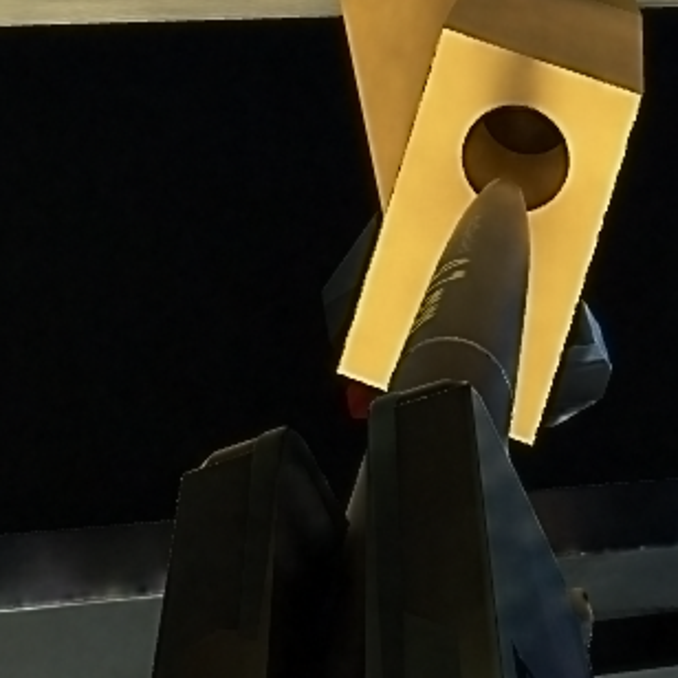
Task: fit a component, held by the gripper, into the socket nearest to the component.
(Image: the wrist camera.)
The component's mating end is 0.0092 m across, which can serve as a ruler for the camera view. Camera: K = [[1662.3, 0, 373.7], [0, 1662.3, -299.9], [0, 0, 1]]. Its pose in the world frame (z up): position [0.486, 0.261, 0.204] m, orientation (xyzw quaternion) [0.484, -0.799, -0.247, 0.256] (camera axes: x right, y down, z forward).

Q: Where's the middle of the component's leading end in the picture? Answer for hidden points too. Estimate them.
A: (503, 198)
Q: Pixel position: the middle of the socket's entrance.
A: (515, 158)
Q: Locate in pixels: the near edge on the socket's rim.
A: (528, 106)
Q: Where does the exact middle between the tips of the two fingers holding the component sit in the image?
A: (382, 521)
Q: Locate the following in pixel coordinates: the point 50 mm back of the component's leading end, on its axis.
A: (470, 324)
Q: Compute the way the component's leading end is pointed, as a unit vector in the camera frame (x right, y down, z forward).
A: [0.14, 0.05, 0.99]
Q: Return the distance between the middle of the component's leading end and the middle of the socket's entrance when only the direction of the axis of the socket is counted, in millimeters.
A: 1.3 mm
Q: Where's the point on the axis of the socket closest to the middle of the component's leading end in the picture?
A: (514, 161)
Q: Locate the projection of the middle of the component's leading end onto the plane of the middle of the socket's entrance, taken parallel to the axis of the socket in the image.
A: (503, 195)
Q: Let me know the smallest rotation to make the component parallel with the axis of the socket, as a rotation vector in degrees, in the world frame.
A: [-2, -3, 2]
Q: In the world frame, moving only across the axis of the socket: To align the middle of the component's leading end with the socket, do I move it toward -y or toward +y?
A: -y
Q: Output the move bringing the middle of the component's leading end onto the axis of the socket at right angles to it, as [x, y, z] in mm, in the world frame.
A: [2.7, -3.3, -2.6]
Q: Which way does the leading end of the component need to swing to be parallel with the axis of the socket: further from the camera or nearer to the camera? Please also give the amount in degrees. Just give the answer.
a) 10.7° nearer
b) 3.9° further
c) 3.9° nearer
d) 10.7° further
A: c
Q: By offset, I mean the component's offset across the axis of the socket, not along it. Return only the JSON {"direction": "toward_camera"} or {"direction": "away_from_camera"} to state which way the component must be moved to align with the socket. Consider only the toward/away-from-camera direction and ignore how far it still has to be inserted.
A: {"direction": "toward_camera"}
